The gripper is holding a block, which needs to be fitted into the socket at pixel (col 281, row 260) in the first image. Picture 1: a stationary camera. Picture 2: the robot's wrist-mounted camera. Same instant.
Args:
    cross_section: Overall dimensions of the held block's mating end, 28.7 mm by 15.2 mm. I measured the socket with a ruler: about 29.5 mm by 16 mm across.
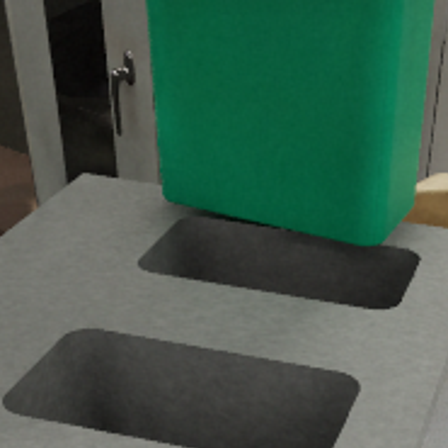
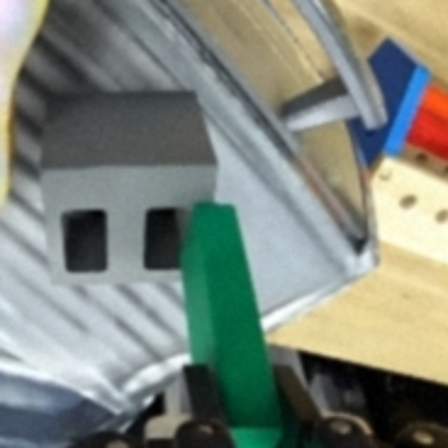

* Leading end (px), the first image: [289, 201]
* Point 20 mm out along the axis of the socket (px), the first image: [282, 61]
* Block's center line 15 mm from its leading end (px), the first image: [290, 67]
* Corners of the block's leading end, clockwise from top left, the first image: [154, 200], [213, 157], [419, 201], [377, 252]
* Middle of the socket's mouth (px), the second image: [166, 240]
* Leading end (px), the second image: [206, 233]
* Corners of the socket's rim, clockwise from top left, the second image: [145, 208], [191, 207], [185, 269], [143, 270]
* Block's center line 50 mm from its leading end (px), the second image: [224, 341]
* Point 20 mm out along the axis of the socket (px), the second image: [172, 278]
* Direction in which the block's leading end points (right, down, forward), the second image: [-0.02, -0.76, 0.65]
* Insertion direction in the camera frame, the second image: [-0.06, -0.75, 0.66]
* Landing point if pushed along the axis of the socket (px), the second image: [206, 232]
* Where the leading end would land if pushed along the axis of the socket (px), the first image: [289, 208]

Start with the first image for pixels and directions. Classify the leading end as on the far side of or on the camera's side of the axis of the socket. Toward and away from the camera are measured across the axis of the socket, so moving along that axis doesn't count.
Far side

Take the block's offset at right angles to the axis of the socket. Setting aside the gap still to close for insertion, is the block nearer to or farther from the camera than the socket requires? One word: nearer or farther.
farther

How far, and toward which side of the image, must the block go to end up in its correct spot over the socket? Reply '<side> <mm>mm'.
left 1mm

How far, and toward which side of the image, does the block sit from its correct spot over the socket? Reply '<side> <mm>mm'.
right 1mm

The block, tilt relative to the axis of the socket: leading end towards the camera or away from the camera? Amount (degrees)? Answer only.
Away, 2°

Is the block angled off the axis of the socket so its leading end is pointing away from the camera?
Yes

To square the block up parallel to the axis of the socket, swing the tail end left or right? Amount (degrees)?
0°

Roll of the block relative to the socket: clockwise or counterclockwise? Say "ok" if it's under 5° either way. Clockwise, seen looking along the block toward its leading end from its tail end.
Clockwise

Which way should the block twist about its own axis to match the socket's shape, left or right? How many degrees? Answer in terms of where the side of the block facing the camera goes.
Right, 7°
